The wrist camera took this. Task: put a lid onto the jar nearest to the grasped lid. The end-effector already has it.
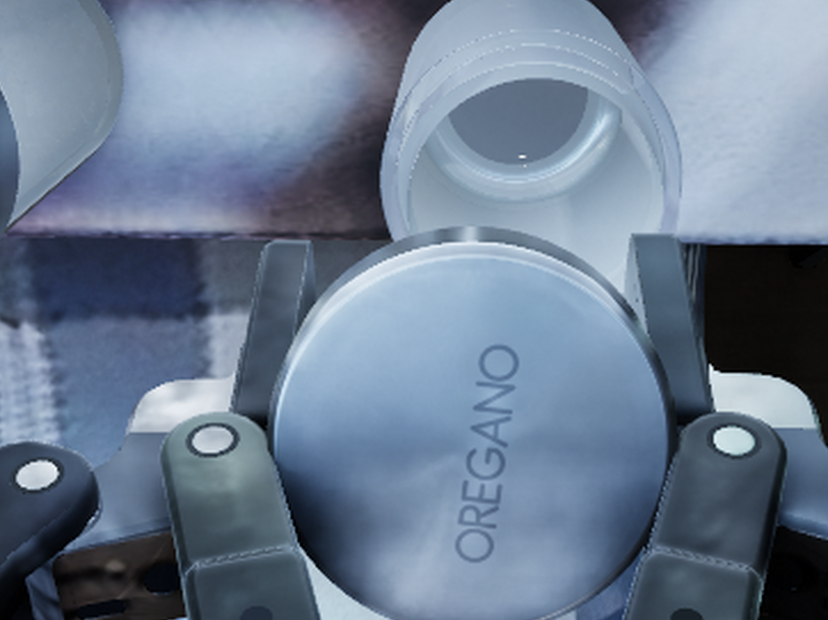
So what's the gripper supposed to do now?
Tilt the lid's back end 6 deg away from the camera, pivoting on its leading end. Shift the lid 9.9 mm right and 15.5 mm towards the camera. Then slide it straight on.
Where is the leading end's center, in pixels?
(471, 415)
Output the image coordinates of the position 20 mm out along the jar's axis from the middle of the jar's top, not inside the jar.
(541, 247)
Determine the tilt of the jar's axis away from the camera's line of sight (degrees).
14 deg
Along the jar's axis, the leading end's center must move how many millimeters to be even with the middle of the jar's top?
Unclear when looking along the axis: probably 28 to 49 mm. A side view would help.
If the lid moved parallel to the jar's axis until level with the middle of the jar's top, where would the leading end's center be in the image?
(470, 323)
